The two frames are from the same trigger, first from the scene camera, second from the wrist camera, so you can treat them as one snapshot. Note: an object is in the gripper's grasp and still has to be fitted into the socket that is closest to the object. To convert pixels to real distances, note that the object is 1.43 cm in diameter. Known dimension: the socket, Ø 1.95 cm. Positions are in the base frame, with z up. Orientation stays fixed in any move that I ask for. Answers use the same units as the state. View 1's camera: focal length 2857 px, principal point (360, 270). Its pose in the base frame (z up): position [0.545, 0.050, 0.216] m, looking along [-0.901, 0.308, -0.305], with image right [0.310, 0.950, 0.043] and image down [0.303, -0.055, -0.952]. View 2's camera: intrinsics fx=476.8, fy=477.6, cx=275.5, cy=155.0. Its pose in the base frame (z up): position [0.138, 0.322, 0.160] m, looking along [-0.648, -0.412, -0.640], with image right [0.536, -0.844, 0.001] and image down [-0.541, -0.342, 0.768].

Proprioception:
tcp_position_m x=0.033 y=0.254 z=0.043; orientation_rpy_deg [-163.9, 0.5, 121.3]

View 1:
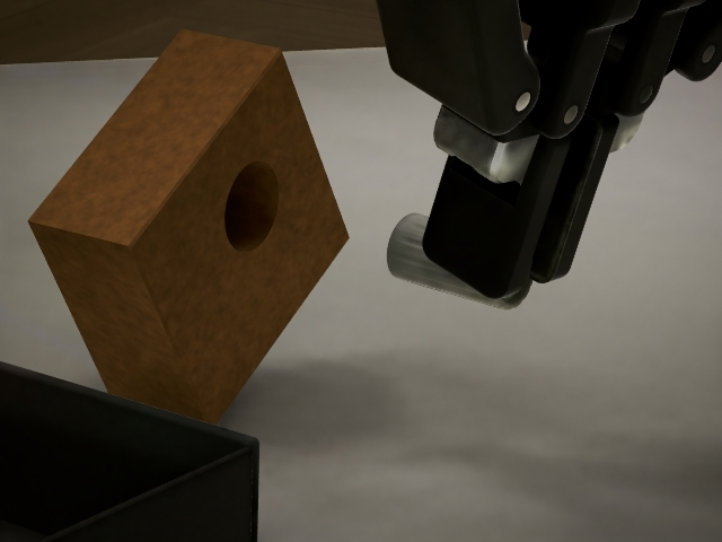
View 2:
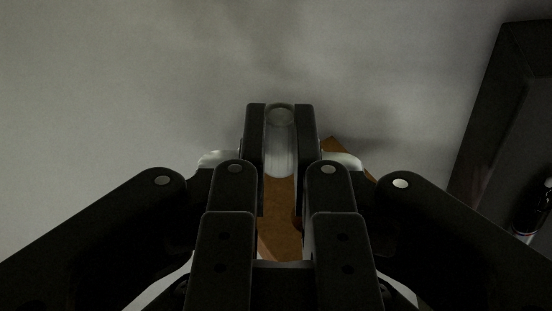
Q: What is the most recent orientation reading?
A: [-163.9, 0.5, 121.3]

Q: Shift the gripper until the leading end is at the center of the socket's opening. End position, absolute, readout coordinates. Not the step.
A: x=0.016 y=0.225 z=0.048

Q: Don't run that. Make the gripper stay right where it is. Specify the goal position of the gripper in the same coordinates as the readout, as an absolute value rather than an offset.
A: x=0.033 y=0.254 z=0.043
